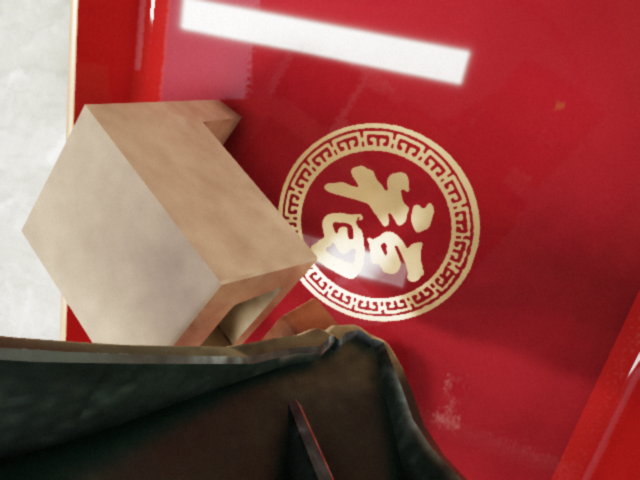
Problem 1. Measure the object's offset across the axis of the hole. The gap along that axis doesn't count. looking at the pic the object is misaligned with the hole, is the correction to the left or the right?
to the left
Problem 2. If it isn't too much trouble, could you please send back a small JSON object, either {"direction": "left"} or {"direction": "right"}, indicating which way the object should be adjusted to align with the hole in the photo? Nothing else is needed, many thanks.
{"direction": "left"}
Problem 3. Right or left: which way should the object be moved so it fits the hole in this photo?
left
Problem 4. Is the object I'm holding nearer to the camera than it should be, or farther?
It's farther than it should be.
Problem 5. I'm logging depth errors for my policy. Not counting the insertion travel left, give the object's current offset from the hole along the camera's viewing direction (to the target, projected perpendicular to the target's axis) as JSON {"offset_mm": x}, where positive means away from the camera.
{"offset_mm": 8}
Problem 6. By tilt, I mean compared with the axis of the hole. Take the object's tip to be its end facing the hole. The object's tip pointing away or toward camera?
away
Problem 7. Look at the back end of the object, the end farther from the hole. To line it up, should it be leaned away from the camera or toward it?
Away
